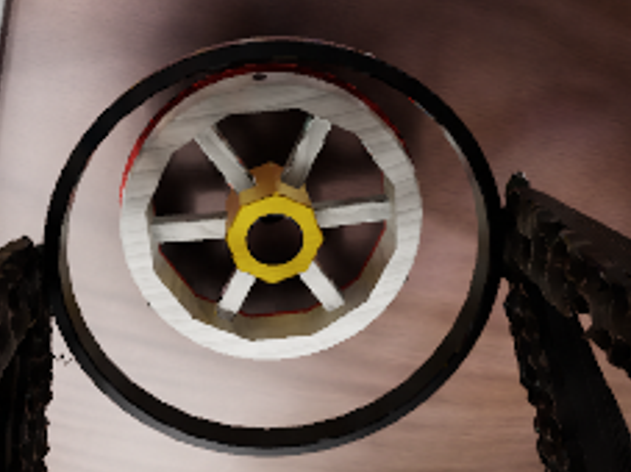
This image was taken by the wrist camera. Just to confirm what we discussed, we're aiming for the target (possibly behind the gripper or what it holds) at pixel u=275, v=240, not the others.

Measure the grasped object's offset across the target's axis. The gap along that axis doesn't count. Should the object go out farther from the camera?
Yes
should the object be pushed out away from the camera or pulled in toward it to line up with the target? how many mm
pushed out away from the camera, 8.4 mm
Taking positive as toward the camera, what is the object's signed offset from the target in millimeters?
+8.4 mm
